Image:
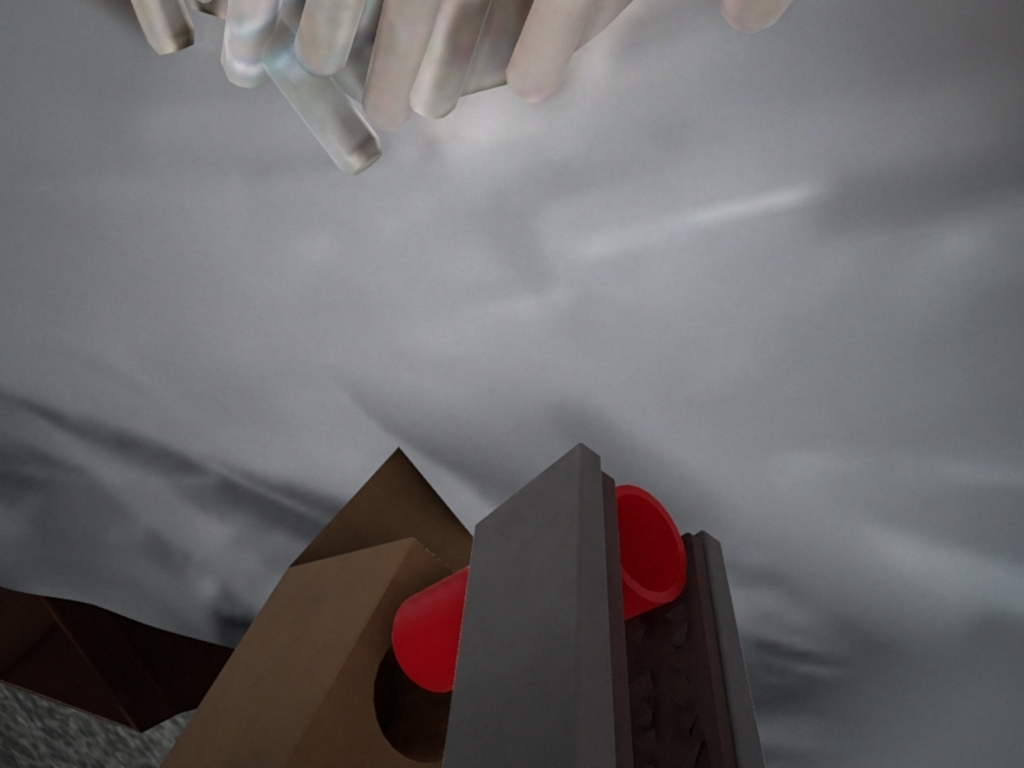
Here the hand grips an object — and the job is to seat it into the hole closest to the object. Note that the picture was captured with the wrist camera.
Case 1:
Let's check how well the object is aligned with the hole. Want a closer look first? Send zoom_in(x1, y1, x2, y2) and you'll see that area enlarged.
zoom_in(290, 298, 760, 768)
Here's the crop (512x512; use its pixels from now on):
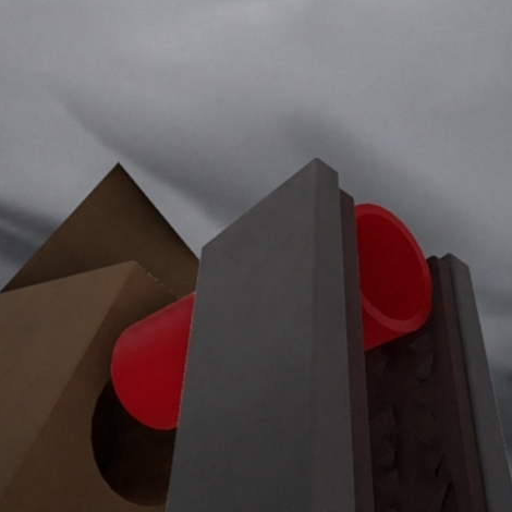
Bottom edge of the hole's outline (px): (156, 506)
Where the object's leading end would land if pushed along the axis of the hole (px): (134, 378)
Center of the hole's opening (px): (153, 430)
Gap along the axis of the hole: 5 mm

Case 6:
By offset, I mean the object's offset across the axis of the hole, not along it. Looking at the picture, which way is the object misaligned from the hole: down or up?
Up

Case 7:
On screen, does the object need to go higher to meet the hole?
No
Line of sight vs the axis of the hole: 33°
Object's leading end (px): (152, 376)
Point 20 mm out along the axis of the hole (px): (238, 428)

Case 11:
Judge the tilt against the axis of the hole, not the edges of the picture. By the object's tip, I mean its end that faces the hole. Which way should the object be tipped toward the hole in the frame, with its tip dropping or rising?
rising

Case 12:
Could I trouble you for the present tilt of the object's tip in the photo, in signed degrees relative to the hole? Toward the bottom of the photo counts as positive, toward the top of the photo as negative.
+13°
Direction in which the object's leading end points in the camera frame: [-0.65, 0.44, 0.62]

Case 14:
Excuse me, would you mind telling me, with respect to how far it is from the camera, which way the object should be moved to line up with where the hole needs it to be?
Farther from the camera

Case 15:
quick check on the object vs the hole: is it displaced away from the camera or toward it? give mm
toward the camera, 3 mm

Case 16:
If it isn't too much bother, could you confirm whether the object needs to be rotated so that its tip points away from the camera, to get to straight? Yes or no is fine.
Yes

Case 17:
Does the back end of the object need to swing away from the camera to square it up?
No
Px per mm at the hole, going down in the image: 7.4
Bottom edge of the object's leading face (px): (162, 431)
